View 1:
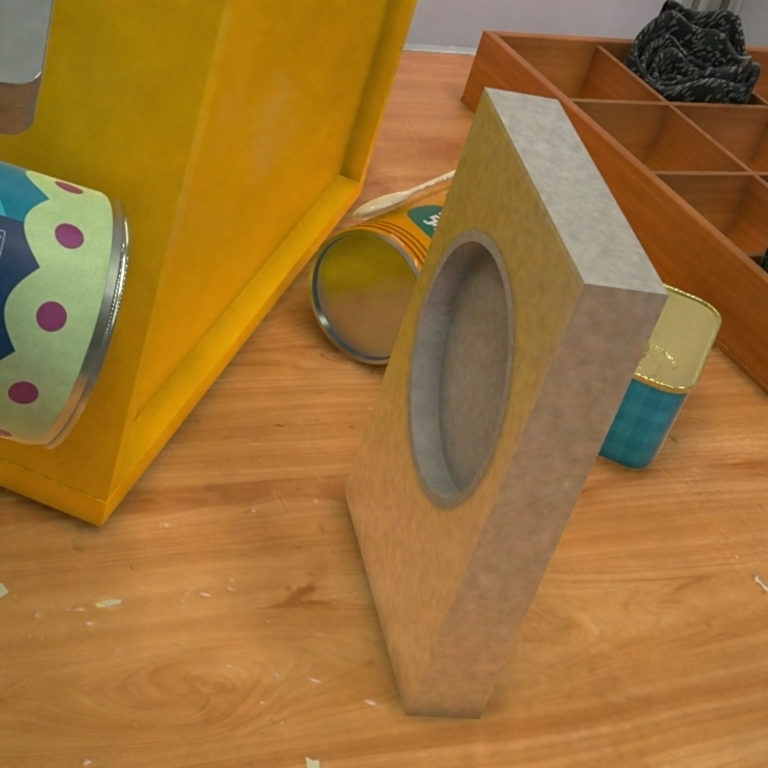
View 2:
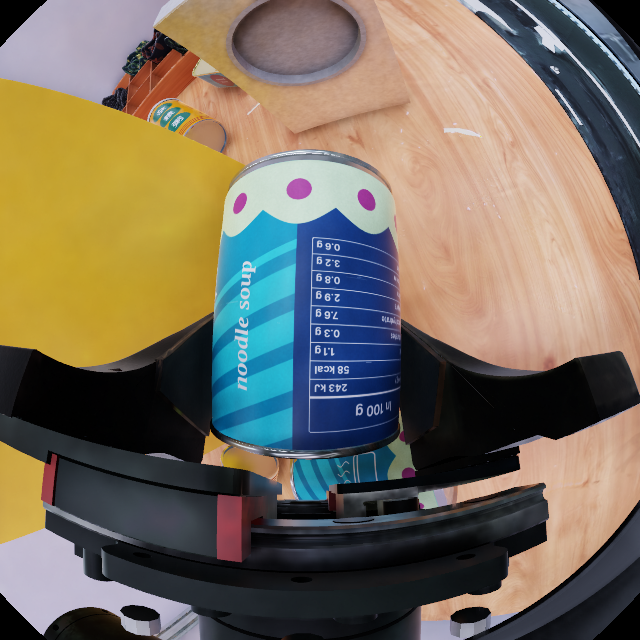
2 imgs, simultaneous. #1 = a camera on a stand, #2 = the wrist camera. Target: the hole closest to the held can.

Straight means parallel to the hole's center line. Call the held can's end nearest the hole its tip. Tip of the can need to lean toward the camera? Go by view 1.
Yes

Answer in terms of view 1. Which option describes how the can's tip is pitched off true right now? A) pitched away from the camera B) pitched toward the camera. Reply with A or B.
A

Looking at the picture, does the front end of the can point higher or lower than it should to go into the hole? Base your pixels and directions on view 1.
lower
